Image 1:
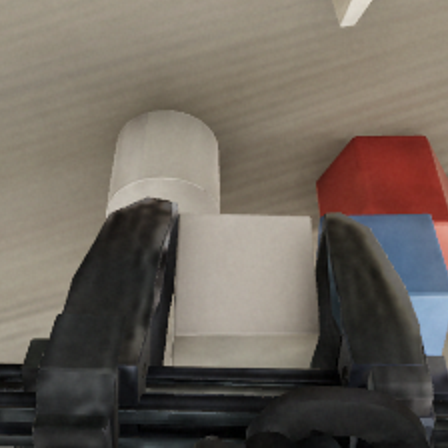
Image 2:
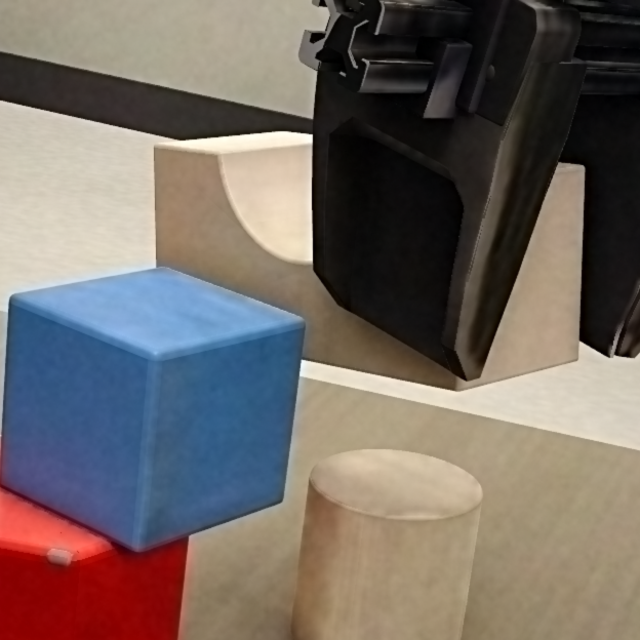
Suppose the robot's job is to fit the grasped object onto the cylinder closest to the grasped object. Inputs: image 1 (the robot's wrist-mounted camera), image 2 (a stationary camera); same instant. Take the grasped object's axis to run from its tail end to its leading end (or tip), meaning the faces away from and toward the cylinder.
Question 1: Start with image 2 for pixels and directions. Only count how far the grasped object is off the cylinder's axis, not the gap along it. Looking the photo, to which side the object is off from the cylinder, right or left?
Left
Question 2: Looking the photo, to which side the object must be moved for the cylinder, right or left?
Right
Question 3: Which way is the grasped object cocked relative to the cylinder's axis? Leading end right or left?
Right
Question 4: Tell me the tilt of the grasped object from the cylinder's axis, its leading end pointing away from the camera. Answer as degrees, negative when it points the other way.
-6
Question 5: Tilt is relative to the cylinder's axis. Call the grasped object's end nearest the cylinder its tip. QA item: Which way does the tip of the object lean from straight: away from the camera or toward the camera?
The tip leans 6° toward the camera.
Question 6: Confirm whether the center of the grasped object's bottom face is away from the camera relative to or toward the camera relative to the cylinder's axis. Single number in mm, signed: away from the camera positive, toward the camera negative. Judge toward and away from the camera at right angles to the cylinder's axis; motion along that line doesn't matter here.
-16
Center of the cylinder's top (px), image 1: [163, 218]
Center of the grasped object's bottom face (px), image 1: [234, 289]
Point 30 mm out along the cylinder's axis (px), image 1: [157, 304]
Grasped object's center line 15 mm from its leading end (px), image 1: [235, 345]
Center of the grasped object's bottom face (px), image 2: [362, 345]
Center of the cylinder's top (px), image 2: [396, 481]
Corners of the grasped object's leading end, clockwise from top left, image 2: [155, 330], [284, 306], [580, 360], [457, 392]
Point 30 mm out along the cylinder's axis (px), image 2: [422, 311]
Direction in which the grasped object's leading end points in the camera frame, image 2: [-0.02, 0.95, 0.30]
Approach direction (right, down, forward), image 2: [-0.15, 0.91, 0.39]
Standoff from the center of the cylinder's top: 28 mm
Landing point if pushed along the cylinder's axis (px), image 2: [339, 511]
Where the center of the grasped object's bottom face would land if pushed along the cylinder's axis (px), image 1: [232, 210]
